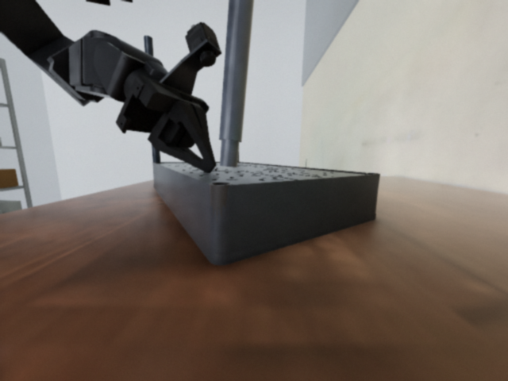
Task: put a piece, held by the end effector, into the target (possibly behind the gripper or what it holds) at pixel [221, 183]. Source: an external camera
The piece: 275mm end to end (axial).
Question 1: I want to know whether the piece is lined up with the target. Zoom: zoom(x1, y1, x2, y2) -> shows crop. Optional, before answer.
zoom(190, 110, 290, 210)
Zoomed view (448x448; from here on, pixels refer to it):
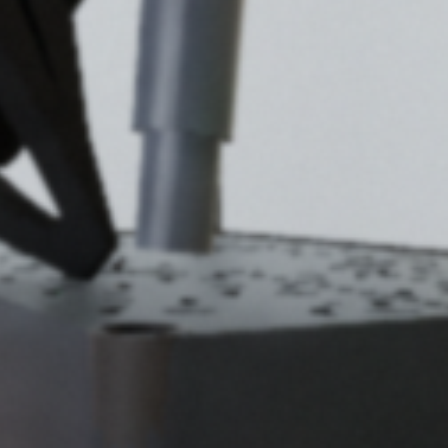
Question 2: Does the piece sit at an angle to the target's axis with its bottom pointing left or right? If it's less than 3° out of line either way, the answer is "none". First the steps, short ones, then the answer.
Bottom at x=173, y=250
30 mm back along its center line: x=188, y=57
If it were straight, that would be at x=172, y=55
The difference has a component of 16.5 px right
At about 6.49 px/mm, that's 16.5 / 6.49 = 2.5 mm
Its top leans asin(2.5 / 30) = 5° that way, so its bottom points left
Final answer: Left
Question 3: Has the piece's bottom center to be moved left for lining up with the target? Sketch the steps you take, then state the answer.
Bottom at x=173, y=250, target at x=141, y=328
Gap along the axis ≈ 12.4 mm
Pushed straight in, it lands at x=173, y=327
Its miss has a component of 32.9 px right
Scale that way ≈ 6.24 px/mm
Offset = 32.9 / 6.24 = 5.3 mm
Final answer: Yes
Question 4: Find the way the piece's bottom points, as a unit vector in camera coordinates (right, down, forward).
[-0.10, 0.98, 0.15]
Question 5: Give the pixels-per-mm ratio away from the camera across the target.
0.9
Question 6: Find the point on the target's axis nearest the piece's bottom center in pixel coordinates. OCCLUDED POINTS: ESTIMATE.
x=140, y=250
